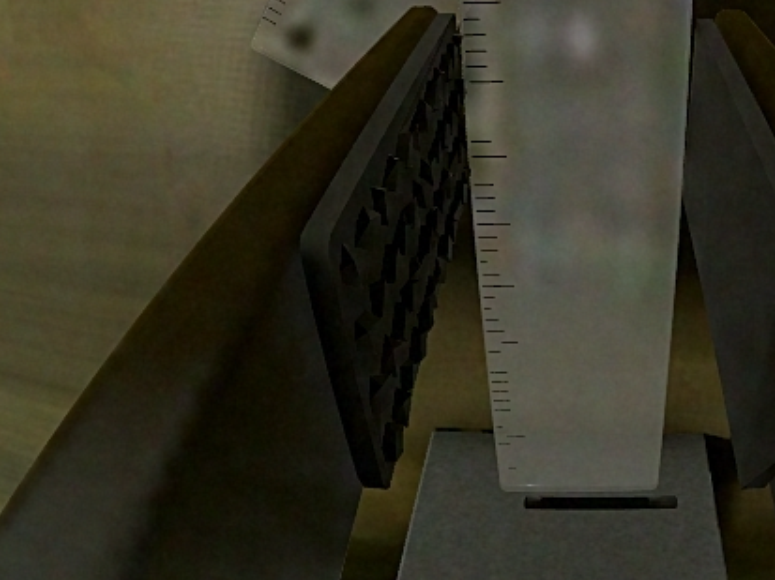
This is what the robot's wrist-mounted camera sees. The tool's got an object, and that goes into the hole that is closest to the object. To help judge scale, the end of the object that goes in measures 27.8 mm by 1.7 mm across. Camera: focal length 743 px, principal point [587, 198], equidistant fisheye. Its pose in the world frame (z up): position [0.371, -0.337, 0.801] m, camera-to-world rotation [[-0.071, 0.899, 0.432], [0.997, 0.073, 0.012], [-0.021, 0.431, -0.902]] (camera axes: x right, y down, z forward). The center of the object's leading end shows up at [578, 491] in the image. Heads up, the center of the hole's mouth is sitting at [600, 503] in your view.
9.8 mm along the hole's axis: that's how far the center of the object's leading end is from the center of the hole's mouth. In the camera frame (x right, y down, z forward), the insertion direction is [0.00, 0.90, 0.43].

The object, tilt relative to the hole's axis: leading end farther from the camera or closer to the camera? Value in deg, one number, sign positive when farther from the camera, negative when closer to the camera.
2

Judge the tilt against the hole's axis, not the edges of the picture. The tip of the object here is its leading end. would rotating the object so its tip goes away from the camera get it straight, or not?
no

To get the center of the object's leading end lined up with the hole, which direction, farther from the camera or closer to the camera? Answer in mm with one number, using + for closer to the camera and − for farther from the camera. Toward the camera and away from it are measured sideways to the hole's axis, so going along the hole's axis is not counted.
-6

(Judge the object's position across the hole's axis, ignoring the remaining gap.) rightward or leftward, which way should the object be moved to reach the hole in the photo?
rightward

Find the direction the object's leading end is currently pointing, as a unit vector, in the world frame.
[1.00, 0.07, -0.03]

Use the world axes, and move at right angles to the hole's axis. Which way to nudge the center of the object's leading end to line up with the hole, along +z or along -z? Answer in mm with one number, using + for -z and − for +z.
6

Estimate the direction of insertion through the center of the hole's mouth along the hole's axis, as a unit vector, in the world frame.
[1.00, 0.07, 0.00]

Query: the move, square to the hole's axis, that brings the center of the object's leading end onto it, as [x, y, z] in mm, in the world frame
[-0.3, 4.1, -5.6]
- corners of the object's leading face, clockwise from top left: [504, 485], [652, 487], [653, 494], [503, 492]
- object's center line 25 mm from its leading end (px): [577, 388]
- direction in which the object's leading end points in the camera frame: [0.00, 0.89, 0.46]
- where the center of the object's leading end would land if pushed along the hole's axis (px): [578, 525]
